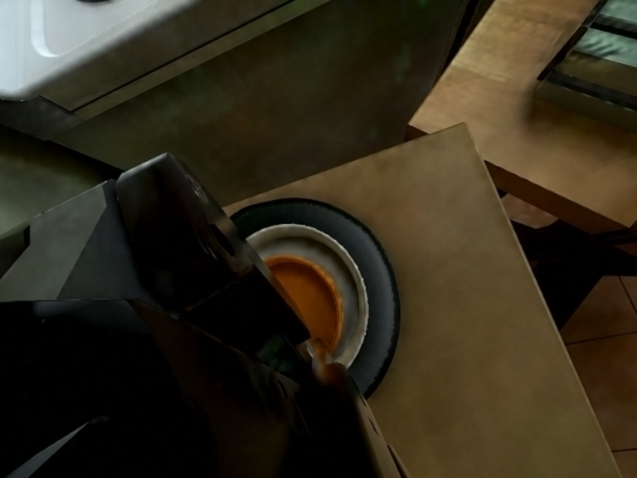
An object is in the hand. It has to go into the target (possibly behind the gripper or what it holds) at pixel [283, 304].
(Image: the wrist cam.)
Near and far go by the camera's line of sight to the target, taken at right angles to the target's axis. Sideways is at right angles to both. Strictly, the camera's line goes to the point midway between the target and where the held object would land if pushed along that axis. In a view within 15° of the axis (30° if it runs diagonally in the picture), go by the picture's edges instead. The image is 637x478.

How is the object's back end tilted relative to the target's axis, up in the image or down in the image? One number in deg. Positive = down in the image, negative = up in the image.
0

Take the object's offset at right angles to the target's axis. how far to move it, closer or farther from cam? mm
farther, 4.3 mm

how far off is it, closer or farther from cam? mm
closer, 4.3 mm

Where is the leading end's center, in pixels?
(290,310)

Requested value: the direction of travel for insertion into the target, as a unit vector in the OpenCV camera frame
[0.22, 0.13, 0.97]

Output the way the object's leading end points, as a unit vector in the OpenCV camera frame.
[0.24, 0.12, 0.96]

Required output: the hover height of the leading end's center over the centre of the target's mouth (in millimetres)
4.6 mm

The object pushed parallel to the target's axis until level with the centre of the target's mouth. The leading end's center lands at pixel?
(293,309)

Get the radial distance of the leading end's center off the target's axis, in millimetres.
6.4 mm
